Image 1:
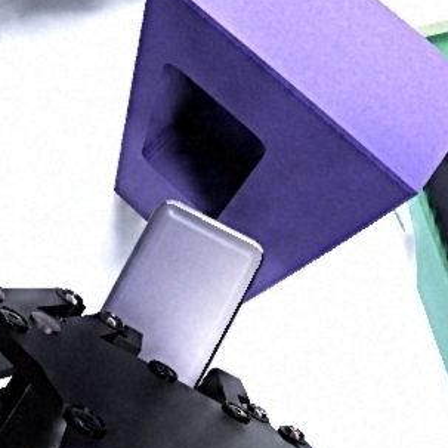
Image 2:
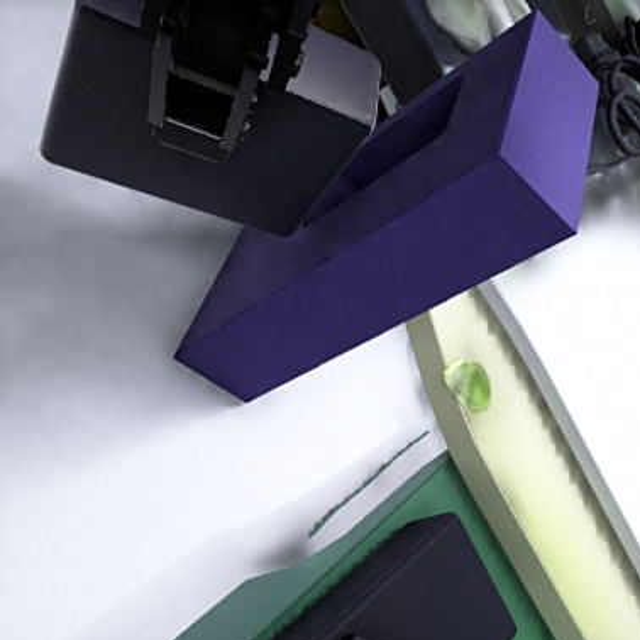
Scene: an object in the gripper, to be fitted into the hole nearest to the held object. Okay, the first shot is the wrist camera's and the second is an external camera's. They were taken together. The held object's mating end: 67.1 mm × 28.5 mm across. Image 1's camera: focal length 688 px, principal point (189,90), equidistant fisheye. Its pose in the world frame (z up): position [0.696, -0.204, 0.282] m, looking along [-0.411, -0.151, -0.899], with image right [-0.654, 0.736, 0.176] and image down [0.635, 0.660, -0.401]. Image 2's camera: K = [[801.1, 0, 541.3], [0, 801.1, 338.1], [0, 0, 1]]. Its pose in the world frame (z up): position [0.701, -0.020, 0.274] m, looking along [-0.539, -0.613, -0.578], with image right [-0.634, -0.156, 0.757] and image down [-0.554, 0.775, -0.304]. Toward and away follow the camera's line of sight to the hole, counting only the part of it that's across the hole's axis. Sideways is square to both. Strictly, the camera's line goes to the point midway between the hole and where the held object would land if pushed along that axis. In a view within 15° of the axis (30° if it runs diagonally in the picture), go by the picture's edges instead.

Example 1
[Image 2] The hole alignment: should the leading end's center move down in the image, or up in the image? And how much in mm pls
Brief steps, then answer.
Leading end at (335,156), hole at (379,154)
Gap along the axis ≈ 13.5 mm
Pushed straight in, it lands at (368,185)
Its miss has a component of 31.0 px down in the image
Scale that way ≈ 3.1 px/mm
Offset = 31.0 / 3.1 = 10.0 mm
Answer: Up, 10.0 mm

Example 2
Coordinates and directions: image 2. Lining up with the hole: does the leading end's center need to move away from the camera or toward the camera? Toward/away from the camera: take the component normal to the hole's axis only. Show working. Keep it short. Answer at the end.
Image 2: leading end at (335,156), hole at (379,154)
Image 1: leading end at (206,224), hole at (193,153)
Let g be the gap along the axis, d the offset away from image 2's camera, and s the offset downward in image 2
s ≈ 10.0 mm
In image 2 it looks 9.4 mm out along the axis: 0.96 g + 0.27 d - 0.01 s = 9.4
In image 1 it looks 16.2 mm across the axis (right is positive): -0.68 d + 0.74 s = 16.2
Solving: g = 13.5 mm, d = -12.9 mm
Answer: Away

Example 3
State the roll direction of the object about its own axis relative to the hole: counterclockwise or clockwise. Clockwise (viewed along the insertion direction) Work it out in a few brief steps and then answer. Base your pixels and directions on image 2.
Across its leading end, its midline runs from (331,190) to (338,123)
Matched to the hole, that would run from (332,189) to (338,125)
So it's rolled about 3° clockwise
Answer: Clockwise

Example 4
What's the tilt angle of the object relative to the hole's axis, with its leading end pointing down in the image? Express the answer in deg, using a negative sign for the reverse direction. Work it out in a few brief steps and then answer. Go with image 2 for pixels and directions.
Leading end at (335,156)
50 mm back along its center line: (162,88)
If it were straight, that would be at (193,32)
The difference has a component of 62.9 px down in the image
At about 3.65 px/mm, that's 62.9 / 3.65 = 17.2 mm
Its rear end leans asin(17.2 / 50) = 20° that way, so its leading end points up in the image
Answer: -20
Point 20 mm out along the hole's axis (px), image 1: (146,201)
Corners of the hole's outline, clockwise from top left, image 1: (165,57), (269,147), (214,222), (140,156)
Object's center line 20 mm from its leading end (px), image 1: (172,288)
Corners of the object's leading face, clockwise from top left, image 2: (385,58), (378,129), (291,241), (300,177)
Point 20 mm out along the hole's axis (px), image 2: (332,111)
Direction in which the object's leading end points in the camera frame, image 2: [0.81, 0.25, 0.53]
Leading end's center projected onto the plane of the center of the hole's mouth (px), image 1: (237,190)

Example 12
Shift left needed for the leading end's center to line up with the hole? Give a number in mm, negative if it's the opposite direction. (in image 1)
16.3

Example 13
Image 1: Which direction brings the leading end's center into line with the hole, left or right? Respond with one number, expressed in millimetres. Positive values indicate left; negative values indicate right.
16.3

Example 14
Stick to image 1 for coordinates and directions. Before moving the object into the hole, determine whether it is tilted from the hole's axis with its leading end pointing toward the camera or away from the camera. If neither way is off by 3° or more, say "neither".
Toward

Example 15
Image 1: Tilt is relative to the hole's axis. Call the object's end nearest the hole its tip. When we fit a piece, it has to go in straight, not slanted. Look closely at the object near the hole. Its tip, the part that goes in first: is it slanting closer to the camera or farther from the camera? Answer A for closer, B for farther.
A
